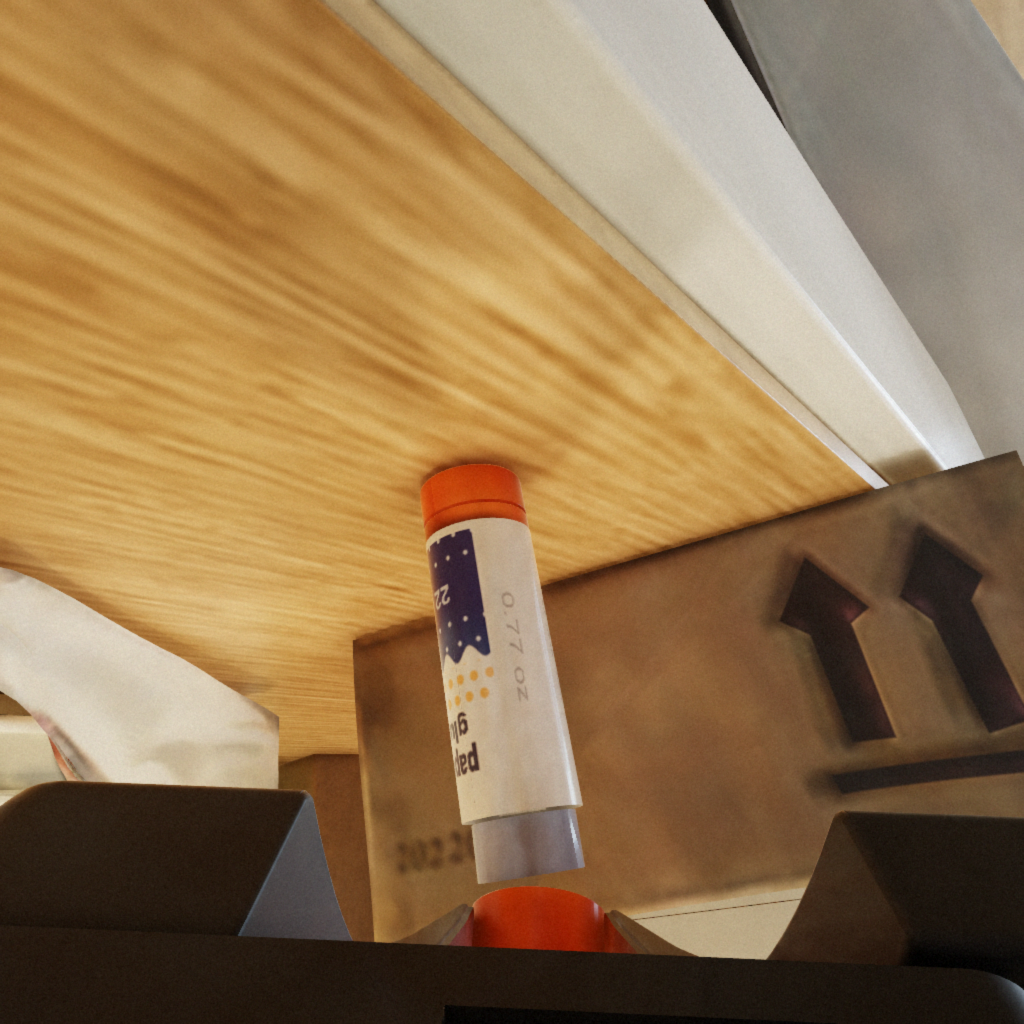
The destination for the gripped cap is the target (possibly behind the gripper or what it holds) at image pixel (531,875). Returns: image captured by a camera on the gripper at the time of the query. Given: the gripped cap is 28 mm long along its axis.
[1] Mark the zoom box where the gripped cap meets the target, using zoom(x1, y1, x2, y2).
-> zoom(430, 810, 620, 1000)
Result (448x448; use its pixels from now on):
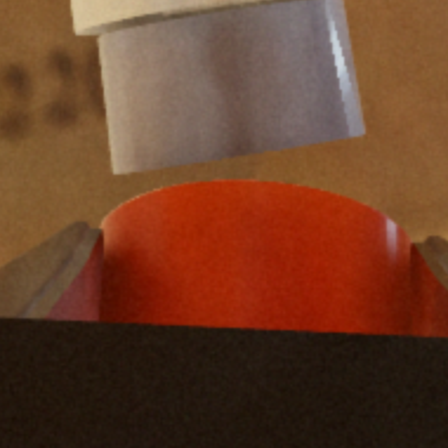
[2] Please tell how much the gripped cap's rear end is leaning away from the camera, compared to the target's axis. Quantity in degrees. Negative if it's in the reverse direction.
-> -25.1
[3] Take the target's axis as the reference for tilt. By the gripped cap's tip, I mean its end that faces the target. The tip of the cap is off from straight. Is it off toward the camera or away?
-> away
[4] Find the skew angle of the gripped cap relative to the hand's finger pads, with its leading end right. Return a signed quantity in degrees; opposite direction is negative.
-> 1.2
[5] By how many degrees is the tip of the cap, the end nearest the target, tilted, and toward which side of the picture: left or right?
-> 10.6° to the right
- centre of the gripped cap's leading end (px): (256, 248)
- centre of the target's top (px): (240, 154)
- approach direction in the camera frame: [-0.14, -0.90, 0.42]
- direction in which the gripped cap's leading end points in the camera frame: [0.06, -0.65, 0.76]
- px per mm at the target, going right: 11.7
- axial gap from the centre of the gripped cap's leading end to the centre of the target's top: 7.3 mm
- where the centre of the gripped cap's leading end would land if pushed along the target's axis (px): (242, 154)
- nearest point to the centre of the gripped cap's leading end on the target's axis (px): (253, 249)
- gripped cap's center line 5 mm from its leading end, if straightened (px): (265, 316)
